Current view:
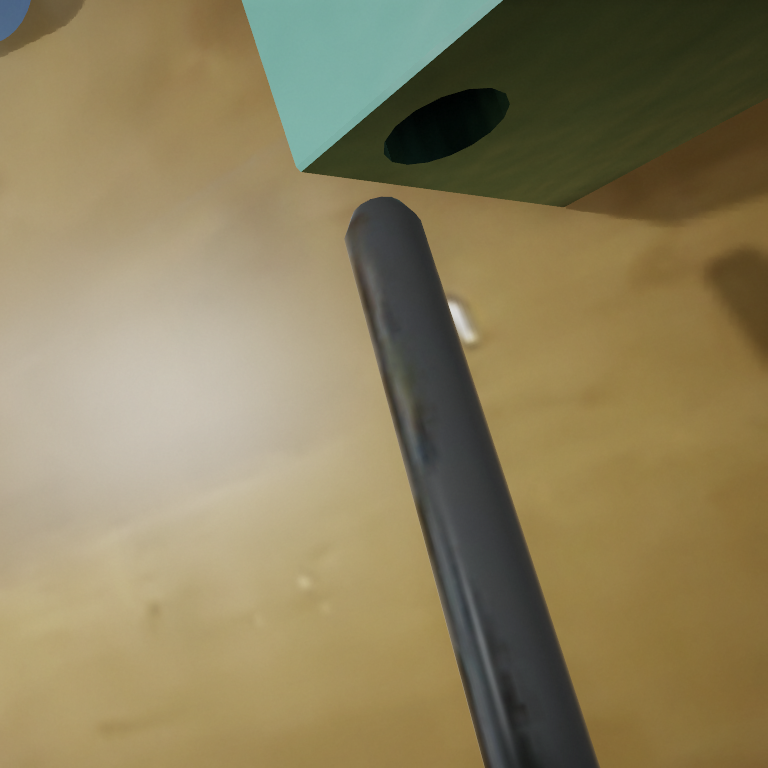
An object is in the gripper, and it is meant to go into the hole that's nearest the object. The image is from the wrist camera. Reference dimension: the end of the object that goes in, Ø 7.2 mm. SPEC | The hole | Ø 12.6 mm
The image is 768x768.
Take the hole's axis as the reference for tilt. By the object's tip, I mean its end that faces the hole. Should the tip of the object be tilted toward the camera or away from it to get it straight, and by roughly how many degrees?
Toward the camera, 16°
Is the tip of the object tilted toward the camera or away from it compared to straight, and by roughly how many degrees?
Away from the camera, 16°
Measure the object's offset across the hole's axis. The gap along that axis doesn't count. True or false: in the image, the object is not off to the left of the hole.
False
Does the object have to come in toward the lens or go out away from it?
out
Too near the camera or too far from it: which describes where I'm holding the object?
Too near the camera.
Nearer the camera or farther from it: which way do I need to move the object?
Farther from it.
